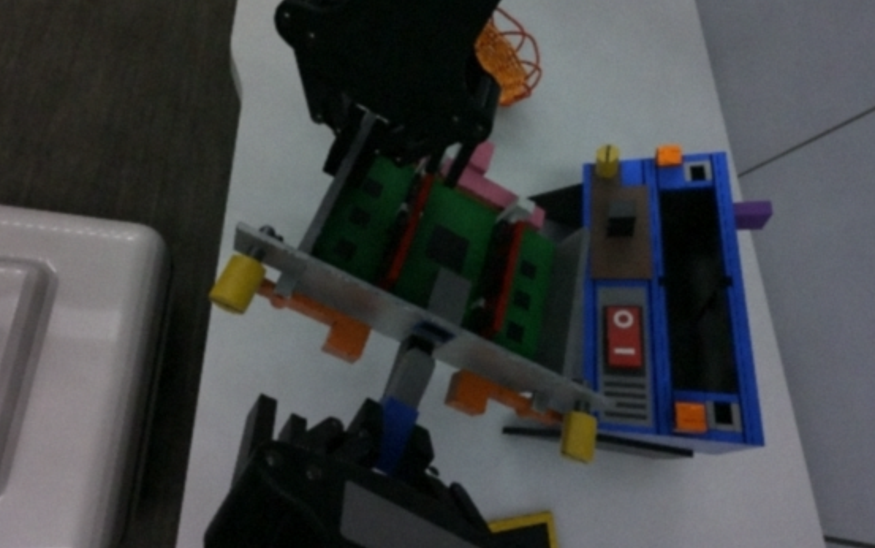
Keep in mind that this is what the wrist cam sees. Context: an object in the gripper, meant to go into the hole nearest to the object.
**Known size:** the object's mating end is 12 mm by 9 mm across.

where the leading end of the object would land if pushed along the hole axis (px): x=430, y=329
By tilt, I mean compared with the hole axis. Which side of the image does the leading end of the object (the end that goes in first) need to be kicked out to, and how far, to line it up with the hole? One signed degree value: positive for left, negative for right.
6°
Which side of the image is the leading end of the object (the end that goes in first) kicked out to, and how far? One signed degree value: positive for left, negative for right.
-6°
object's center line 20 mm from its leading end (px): x=402, y=397
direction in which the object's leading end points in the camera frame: [0.41, -0.80, 0.43]
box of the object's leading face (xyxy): [408, 346, 437, 362]
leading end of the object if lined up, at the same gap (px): x=426, y=357
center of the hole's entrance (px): x=434, y=332
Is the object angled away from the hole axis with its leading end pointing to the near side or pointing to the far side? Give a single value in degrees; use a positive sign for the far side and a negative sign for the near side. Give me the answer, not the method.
-3
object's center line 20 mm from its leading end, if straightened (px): x=408, y=399
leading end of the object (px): x=422, y=354
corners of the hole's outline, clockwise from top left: x=416, y=329, x=425, y=322, x=452, y=335, x=442, y=341
